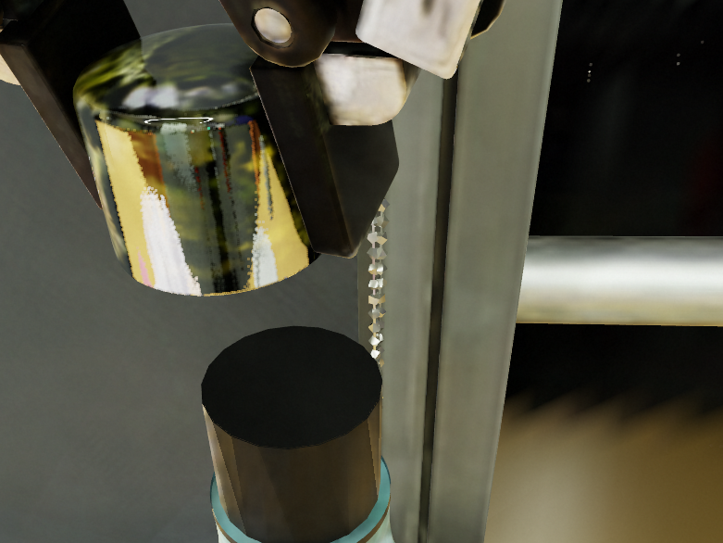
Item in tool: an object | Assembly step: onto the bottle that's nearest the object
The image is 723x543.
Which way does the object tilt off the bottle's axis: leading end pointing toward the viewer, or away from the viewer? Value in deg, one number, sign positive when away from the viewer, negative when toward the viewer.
0

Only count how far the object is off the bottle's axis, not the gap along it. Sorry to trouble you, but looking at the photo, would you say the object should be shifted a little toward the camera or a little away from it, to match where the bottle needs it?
toward

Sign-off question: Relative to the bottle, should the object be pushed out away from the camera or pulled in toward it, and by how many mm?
In toward the camera, 12 mm

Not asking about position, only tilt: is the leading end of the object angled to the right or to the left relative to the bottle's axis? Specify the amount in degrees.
Right, 1°

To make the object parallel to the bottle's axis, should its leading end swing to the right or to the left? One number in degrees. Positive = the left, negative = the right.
+1
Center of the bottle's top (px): [290, 381]
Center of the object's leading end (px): [226, 232]
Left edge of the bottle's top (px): [199, 392]
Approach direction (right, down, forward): [0.06, 0.77, 0.64]
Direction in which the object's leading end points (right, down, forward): [0.07, 0.76, 0.64]
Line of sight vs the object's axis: 59°
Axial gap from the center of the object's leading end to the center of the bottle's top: 26 mm
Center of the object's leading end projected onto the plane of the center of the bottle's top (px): [242, 345]
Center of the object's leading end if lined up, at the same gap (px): [280, 264]
